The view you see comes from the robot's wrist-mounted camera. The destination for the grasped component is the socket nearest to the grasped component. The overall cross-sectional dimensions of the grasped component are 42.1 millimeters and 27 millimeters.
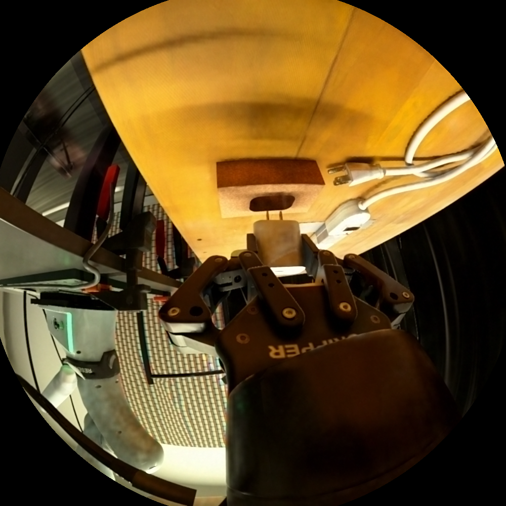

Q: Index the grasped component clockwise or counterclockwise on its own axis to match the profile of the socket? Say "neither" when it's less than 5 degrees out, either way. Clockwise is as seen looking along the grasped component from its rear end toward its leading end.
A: neither
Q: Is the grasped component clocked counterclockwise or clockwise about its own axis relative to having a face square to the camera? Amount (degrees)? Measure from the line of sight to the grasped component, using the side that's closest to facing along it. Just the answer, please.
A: Clockwise, 13.3 degrees
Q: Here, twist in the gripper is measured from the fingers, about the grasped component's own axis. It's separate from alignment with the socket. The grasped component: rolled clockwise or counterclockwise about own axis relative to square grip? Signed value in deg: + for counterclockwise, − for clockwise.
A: -1.6
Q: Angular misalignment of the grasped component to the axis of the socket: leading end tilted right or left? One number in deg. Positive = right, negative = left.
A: 4.3
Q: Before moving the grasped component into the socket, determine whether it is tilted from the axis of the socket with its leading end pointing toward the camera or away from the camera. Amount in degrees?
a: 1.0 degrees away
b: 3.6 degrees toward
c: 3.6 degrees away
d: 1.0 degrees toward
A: c
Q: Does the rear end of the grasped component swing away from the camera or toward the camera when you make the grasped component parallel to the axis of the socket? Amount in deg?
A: Away, 3.6 degrees
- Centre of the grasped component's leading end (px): [273, 211]
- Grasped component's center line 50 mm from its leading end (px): [278, 262]
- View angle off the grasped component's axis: 59.4 degrees
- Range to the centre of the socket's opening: 17.9 cm
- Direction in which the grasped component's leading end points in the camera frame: [-0.04, -0.95, 0.31]
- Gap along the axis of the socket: 7.9 mm
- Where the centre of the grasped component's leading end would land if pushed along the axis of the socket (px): [272, 204]
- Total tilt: 5.6 degrees
